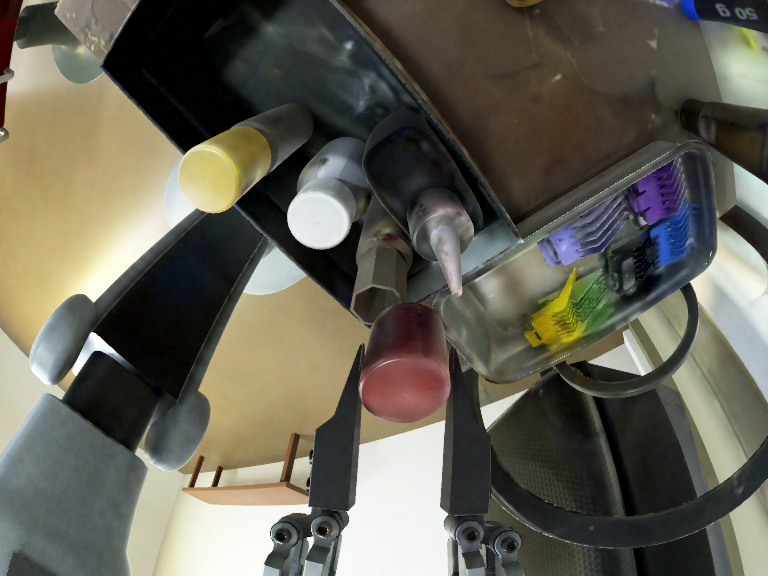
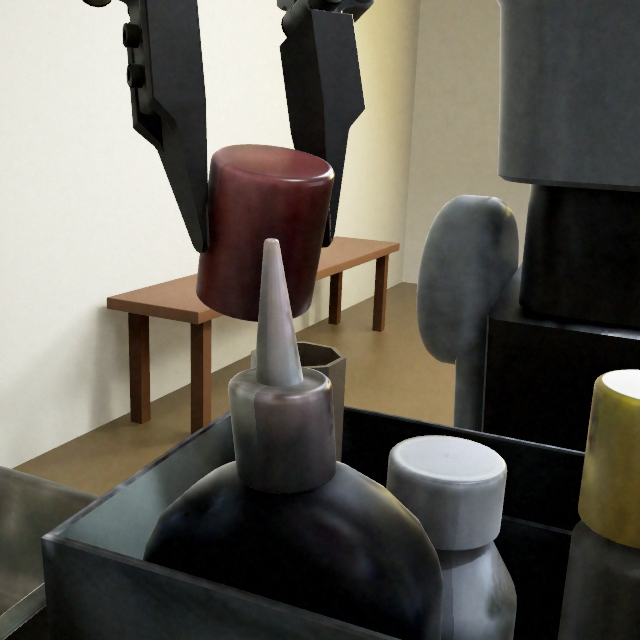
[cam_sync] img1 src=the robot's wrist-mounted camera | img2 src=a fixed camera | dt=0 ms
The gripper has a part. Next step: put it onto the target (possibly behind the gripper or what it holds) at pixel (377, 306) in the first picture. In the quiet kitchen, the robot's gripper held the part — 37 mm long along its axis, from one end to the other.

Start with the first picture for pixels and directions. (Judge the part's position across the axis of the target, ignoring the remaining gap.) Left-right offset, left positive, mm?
-14 mm
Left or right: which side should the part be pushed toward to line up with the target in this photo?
left
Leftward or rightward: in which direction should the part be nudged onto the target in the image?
Leftward
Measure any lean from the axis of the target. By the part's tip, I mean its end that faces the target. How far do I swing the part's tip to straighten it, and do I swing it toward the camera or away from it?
13°, toward the camera
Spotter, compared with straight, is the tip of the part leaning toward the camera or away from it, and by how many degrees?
Away from the camera, 13°
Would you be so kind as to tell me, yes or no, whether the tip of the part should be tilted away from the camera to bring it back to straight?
No
